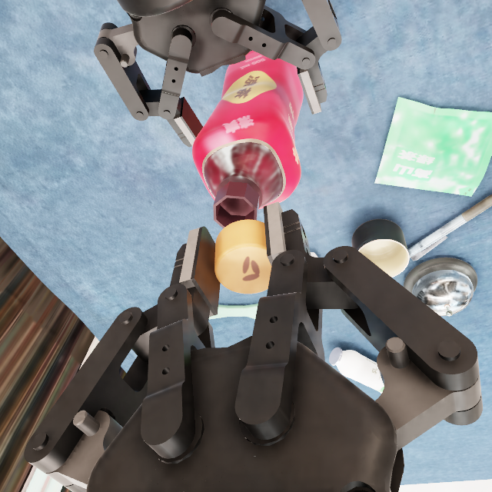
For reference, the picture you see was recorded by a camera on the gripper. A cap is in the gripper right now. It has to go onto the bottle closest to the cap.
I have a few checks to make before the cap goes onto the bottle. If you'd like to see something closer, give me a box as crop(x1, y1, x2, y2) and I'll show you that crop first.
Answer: crop(200, 130, 340, 270)
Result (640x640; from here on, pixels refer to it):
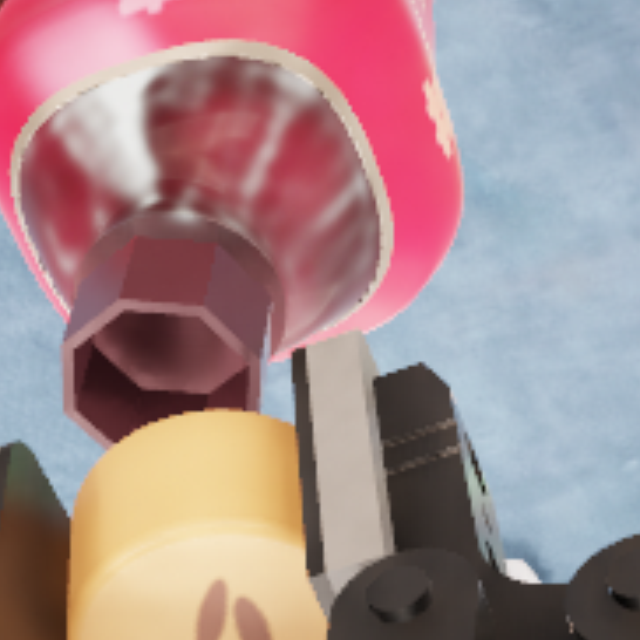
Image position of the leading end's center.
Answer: [219, 528]
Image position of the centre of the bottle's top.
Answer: [160, 387]
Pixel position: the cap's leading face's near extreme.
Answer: [246, 409]
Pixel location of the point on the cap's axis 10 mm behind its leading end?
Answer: [221, 592]
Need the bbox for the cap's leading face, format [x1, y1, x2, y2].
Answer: [71, 407, 368, 637]
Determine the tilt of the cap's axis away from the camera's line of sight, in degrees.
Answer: 39°
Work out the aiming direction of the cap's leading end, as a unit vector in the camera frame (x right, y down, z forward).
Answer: [-0.02, -0.63, 0.77]
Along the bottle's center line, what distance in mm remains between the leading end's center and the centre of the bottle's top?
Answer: 31.6 mm
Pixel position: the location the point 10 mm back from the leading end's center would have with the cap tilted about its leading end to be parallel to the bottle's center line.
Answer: [208, 591]
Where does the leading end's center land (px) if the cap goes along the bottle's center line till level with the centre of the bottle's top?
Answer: [249, 356]
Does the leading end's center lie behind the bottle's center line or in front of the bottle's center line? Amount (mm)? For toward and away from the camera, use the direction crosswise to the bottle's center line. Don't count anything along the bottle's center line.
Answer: In front, 6.8 mm
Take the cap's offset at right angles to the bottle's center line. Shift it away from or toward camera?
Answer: Away
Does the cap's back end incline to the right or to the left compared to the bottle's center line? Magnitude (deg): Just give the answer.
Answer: Right, 7°
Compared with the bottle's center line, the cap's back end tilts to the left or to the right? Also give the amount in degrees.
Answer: Right, 7°
